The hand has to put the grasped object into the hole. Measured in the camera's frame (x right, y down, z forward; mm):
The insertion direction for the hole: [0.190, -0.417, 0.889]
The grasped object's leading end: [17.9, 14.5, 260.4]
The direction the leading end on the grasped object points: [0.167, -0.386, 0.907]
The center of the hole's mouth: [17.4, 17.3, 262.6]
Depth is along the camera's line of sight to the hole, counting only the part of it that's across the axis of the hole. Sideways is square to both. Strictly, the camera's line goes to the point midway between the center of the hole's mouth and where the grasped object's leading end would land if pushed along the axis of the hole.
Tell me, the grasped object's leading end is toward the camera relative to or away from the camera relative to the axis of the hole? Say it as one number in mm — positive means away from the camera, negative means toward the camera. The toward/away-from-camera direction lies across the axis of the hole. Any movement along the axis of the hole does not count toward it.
-3.5

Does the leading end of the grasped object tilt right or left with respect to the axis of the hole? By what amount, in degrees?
1 degree left

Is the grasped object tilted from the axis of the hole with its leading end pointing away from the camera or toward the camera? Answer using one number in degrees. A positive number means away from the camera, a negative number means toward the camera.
2
